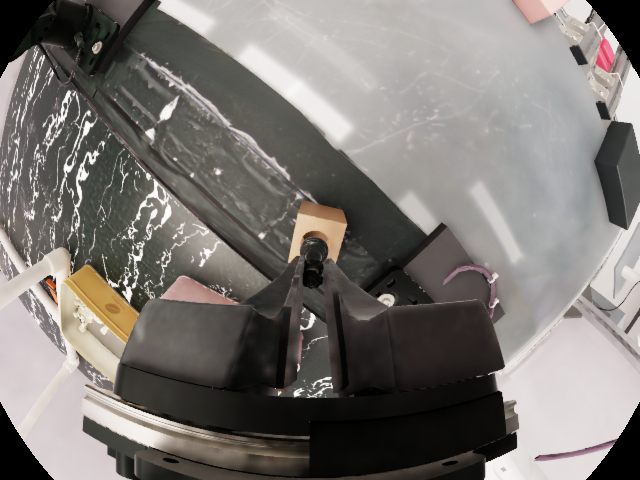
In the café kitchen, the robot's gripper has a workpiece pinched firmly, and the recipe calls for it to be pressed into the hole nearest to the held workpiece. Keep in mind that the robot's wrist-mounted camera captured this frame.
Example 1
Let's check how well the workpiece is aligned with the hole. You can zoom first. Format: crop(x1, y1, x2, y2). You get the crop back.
crop(250, 180, 380, 310)
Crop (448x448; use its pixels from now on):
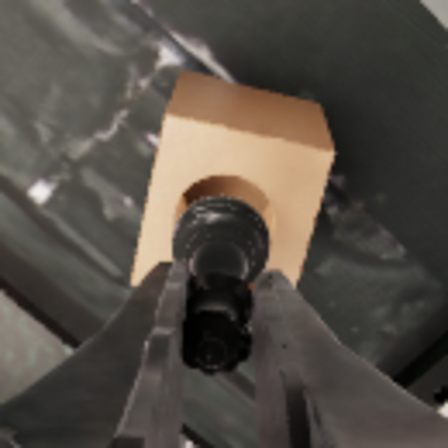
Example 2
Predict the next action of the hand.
Swing the workpiece's back end 3° toward the camera, pivoting on its leading end. Move the workpiece 7.9 mm away from the camera. Then guide it straight in.
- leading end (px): (221, 239)
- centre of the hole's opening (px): (223, 222)
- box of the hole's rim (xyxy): [173, 174, 274, 268]
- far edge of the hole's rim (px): (220, 268)
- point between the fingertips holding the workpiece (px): (215, 260)
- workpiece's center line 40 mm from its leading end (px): (211, 355)
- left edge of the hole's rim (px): (173, 218)
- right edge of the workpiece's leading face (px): (270, 243)
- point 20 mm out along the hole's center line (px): (221, 258)
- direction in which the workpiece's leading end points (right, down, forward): [0.02, -0.41, 0.91]
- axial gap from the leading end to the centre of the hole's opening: 28.5 mm
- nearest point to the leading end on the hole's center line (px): (219, 276)
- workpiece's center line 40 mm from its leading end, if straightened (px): (213, 342)
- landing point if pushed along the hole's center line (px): (225, 190)
